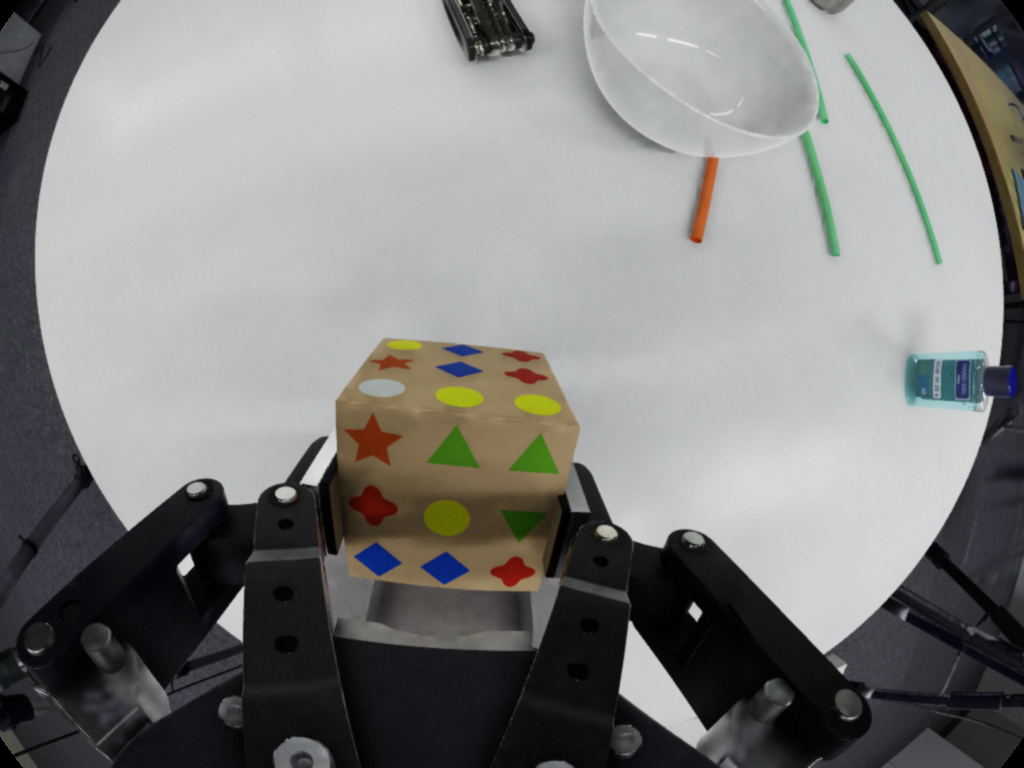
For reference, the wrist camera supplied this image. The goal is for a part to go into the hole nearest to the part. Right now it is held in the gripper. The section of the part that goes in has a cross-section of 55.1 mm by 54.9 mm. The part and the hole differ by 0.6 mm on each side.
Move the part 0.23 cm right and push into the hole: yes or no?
No. Tilt the part's tail end 5° to the near side, pivoting on its leading end. Then make that move, and guide it straight in.
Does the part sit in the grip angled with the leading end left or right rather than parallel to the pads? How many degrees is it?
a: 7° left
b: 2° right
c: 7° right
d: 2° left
b
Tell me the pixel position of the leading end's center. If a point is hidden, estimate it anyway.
(449, 529)
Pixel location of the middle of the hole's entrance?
(452, 576)
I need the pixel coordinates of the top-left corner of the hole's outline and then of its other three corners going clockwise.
(389, 516), (523, 528), (535, 645), (363, 632)
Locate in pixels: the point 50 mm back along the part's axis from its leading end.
(457, 385)
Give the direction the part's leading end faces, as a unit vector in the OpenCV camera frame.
[-0.11, 0.93, 0.35]
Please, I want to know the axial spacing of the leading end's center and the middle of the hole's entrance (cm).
2.57 cm
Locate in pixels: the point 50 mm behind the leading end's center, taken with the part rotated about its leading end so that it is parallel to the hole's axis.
(459, 393)
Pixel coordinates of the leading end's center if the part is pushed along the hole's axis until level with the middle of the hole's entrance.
(446, 576)
